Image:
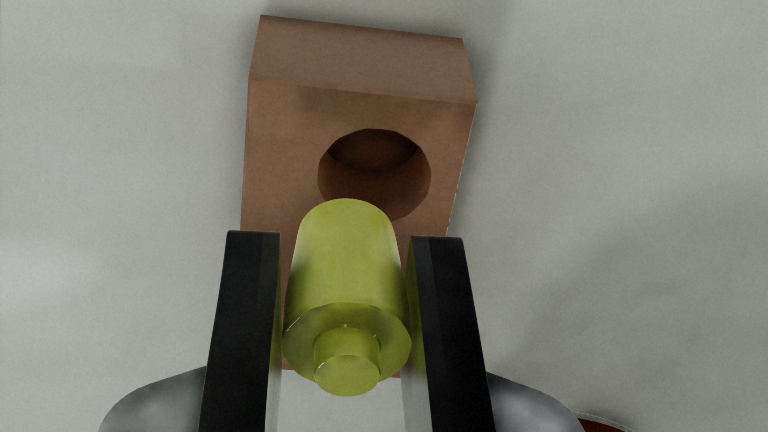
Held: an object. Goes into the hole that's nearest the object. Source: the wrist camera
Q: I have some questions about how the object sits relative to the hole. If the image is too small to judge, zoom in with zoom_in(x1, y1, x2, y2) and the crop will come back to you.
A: zoom_in(140, 30, 530, 420)
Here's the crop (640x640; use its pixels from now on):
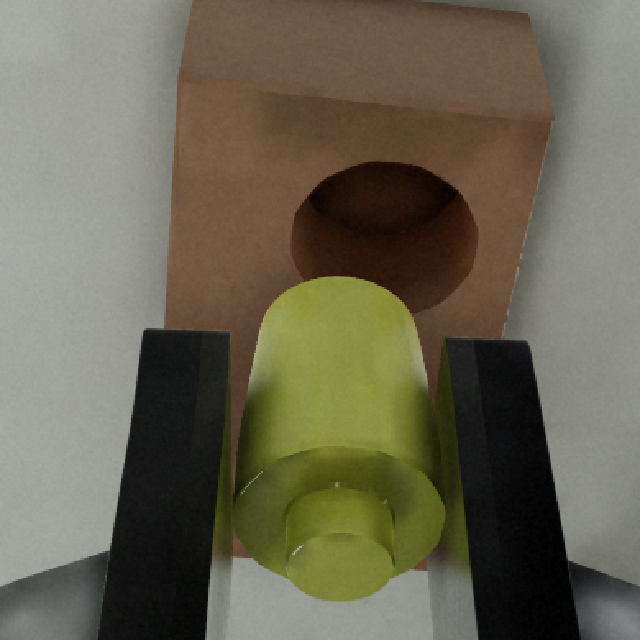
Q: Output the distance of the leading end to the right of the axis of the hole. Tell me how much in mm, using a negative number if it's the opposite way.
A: -4.9
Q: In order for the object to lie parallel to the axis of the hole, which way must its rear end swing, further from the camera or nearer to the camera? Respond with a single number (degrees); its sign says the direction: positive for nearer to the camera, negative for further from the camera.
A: 3.2
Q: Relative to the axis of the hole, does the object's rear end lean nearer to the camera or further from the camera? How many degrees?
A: 3.2° further
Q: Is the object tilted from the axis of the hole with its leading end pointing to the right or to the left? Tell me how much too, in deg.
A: 0.2° left
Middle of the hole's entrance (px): (384, 243)
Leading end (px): (337, 335)
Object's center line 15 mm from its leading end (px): (338, 446)
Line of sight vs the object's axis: 41.1°
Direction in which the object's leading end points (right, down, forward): [-0.04, -0.64, 0.77]
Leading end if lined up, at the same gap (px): (388, 337)
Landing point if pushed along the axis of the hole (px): (337, 240)
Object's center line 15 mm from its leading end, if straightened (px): (337, 439)
